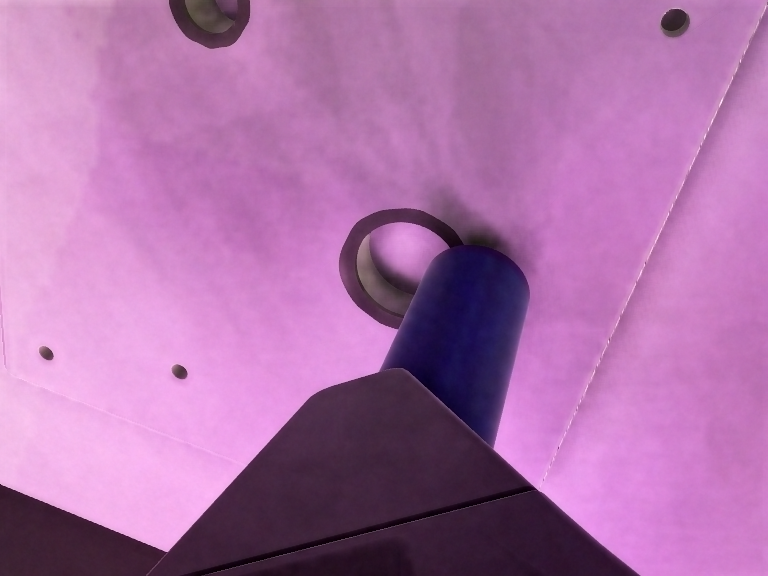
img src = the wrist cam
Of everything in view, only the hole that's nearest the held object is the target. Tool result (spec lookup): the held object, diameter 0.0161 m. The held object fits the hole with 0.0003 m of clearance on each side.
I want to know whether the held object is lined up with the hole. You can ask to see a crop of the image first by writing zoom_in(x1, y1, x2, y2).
zoom_in(190, 100, 620, 530)
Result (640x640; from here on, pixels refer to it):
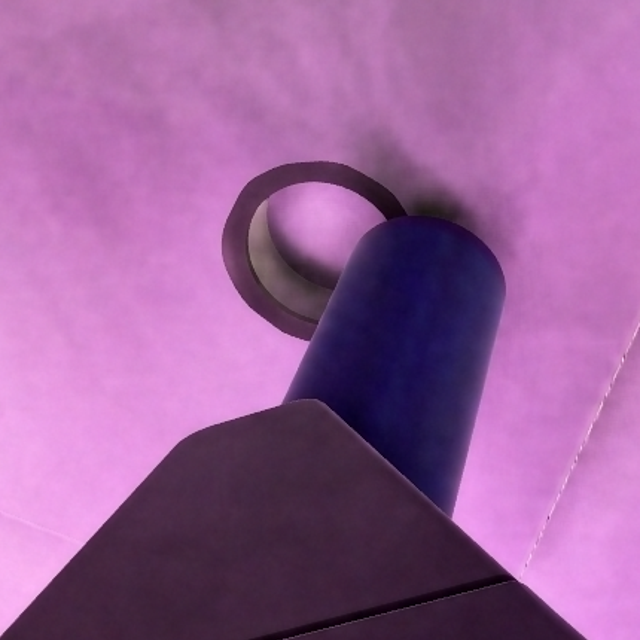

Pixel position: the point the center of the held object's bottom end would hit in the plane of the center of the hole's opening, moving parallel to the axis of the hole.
(433, 263)

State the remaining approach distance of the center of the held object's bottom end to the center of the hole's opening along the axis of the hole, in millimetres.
4.2 mm

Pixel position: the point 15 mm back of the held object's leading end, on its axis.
(393, 374)

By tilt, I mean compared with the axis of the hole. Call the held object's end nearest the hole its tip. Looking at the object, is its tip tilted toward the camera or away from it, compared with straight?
toward

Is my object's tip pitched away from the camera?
No.

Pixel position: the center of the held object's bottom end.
(426, 282)

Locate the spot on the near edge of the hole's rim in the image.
(350, 189)

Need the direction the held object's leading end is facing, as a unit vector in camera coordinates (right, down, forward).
[0.29, -0.55, 0.78]

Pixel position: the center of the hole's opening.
(322, 256)

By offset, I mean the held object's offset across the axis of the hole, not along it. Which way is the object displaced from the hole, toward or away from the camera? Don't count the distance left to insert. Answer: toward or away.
toward

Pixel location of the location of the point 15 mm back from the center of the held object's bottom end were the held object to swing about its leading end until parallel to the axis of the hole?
(397, 360)

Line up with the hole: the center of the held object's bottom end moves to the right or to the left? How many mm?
10.8 mm left

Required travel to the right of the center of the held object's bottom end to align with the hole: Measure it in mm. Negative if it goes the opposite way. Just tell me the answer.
-10.8

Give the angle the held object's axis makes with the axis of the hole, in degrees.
6.1
